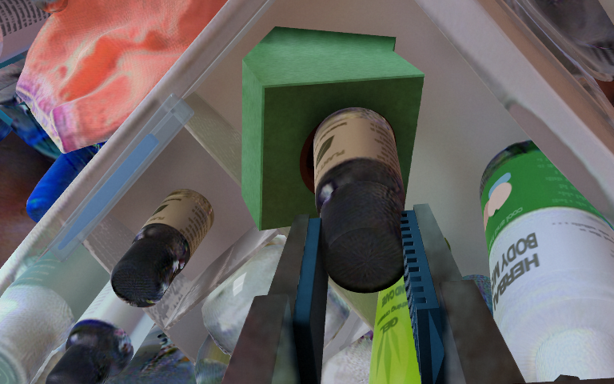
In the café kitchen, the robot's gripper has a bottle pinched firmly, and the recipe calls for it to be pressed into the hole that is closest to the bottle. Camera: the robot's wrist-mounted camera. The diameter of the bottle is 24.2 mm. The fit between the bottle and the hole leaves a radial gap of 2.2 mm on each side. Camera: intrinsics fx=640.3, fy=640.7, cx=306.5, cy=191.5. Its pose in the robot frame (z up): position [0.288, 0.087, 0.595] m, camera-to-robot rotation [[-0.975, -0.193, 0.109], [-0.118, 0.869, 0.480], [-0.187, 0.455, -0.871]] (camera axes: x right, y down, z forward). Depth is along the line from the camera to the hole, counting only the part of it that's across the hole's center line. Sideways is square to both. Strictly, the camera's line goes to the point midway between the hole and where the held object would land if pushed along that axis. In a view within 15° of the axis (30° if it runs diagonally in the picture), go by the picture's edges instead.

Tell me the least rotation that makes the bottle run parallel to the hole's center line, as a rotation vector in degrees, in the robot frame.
[3, -19, 2]
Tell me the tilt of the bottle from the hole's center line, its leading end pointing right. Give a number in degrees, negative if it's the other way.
16
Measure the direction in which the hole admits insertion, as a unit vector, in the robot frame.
[0.50, 0.00, -0.87]
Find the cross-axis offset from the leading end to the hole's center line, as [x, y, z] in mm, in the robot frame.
[-2.1, 8.1, -1.2]
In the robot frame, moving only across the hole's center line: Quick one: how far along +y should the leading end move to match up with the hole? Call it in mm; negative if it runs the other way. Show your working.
Move right ≈ -4.0 mm, along [-0.61, -0.70, -0.36]
Move farther from the camera ≈ 7.4 mm, along [-0.61, 0.71, -0.35]
y: -4.0 × -0.7 + 7.4 × 0.71 = 8.1 mm
Answer: 8.1
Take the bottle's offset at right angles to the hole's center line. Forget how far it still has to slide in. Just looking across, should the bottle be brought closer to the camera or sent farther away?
farther away
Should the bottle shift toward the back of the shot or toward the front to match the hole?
Toward the back
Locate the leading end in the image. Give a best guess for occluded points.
[353, 142]
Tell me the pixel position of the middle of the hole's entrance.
[348, 156]
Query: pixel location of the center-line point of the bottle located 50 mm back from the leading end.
[364, 240]
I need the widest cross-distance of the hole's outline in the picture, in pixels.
90 px
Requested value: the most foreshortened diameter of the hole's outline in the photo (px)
73 px
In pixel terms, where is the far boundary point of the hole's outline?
[372, 182]
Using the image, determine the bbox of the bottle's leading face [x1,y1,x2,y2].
[313, 105, 393, 176]
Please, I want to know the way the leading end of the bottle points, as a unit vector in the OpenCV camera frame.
[0.01, -0.53, 0.85]
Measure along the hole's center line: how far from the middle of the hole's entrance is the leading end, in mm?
6.4 mm
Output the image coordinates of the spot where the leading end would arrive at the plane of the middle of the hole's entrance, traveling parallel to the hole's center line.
[345, 133]
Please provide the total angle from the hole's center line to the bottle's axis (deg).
20°
